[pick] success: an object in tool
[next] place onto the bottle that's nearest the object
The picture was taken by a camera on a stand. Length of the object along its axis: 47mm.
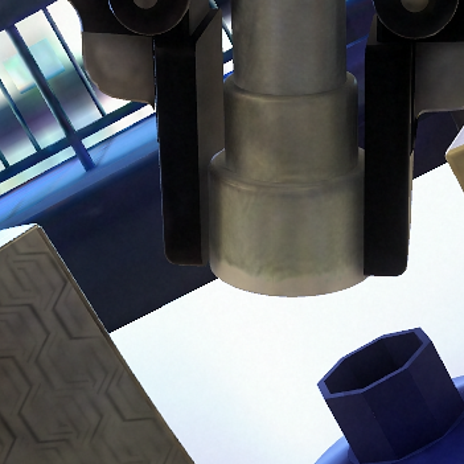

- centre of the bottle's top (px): [372, 361]
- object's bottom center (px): [293, 263]
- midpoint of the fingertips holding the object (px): [292, 249]
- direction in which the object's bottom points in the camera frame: [0.01, 0.90, 0.43]
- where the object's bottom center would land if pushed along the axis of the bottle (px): [357, 381]
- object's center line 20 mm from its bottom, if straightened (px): [235, 158]

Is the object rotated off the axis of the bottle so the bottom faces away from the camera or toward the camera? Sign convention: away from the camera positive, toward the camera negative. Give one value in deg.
+12

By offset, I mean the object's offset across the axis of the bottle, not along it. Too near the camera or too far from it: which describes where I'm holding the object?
Too near the camera.

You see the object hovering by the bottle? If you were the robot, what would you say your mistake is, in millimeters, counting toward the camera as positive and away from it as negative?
+5.4 mm
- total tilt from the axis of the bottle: 28 degrees
